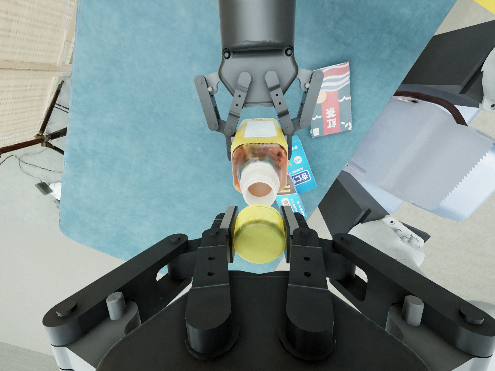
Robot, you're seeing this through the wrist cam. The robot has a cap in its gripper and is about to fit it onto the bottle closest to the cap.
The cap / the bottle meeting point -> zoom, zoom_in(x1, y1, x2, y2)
zoom_in(230, 170, 340, 280)
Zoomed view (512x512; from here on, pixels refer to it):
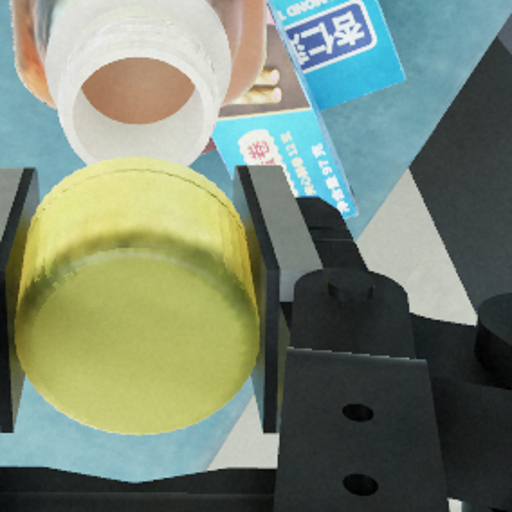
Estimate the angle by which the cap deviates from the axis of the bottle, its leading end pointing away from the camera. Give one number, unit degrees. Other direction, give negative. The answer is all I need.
0
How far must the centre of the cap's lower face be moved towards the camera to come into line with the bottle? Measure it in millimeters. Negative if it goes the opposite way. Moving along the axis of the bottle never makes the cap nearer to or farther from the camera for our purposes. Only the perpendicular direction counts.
+6
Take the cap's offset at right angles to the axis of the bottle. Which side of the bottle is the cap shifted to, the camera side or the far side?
The far side, 6 mm.
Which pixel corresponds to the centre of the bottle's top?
[138, 116]
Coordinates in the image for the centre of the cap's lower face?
[136, 248]
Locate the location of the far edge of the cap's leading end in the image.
[135, 335]
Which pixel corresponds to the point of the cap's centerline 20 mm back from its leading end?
[136, 341]
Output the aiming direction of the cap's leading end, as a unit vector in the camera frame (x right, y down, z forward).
[0.04, -0.42, 0.90]
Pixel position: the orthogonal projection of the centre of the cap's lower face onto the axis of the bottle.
[138, 212]
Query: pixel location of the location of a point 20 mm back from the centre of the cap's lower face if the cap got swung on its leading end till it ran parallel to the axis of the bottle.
[135, 340]
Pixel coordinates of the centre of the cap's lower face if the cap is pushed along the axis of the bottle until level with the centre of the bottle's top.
[136, 149]
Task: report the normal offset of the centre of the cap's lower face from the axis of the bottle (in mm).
6 mm
